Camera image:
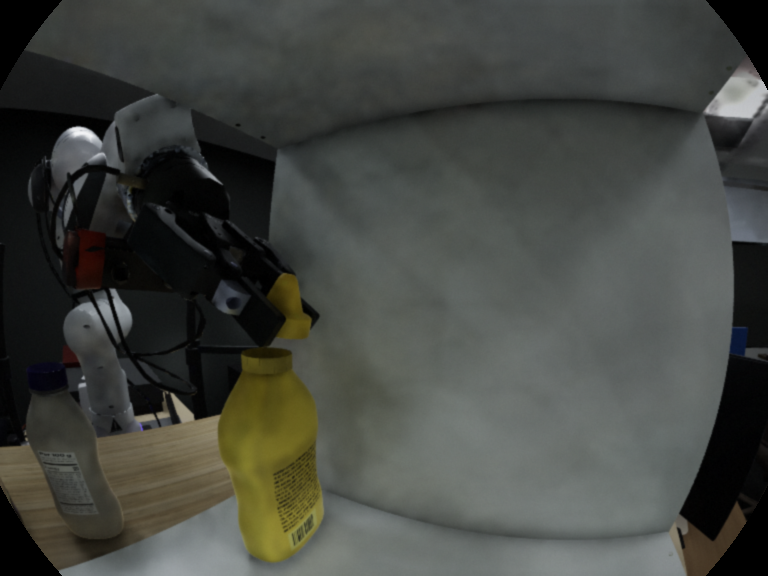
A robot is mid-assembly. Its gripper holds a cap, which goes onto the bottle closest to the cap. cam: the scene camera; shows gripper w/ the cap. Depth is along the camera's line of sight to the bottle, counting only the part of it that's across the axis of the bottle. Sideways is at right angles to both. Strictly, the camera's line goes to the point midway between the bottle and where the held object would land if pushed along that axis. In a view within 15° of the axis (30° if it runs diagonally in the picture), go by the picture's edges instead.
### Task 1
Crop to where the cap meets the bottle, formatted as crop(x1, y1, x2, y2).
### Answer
crop(210, 260, 340, 390)
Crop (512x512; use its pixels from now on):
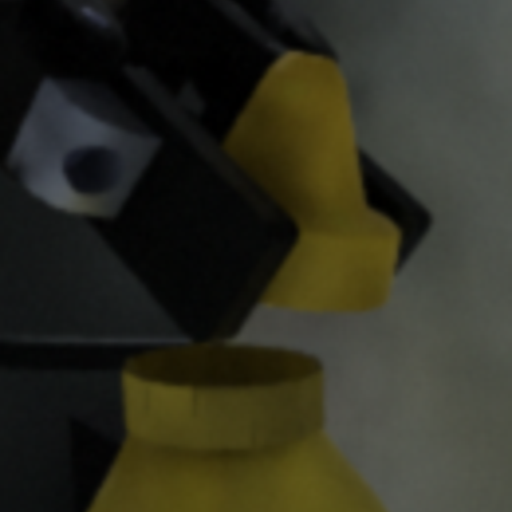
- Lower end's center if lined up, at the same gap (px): (220, 276)
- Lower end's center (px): (270, 276)
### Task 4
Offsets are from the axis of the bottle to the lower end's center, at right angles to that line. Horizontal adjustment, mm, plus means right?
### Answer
-7.9 mm
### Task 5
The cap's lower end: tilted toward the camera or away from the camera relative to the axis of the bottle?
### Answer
Away
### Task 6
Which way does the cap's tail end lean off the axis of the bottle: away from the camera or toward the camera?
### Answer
Toward
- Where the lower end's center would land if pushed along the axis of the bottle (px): (272, 364)
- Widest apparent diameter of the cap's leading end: 240 px
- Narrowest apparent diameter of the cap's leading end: 53 px
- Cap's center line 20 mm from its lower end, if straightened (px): (270, 148)
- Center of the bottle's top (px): (222, 364)
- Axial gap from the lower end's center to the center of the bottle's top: 14.0 mm
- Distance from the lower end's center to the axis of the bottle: 7.9 mm
